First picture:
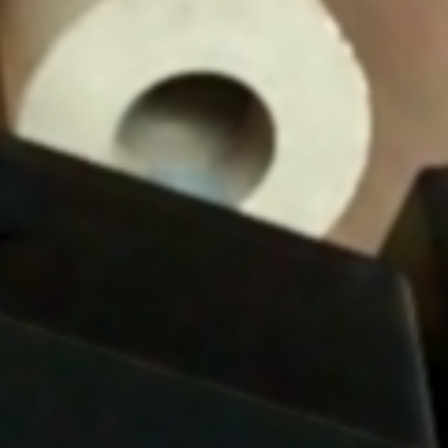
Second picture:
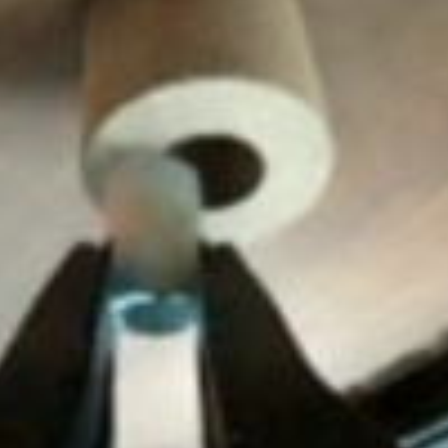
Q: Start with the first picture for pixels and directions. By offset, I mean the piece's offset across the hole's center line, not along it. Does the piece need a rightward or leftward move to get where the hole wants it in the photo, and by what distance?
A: Rightward, 4 mm
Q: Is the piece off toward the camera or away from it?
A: away
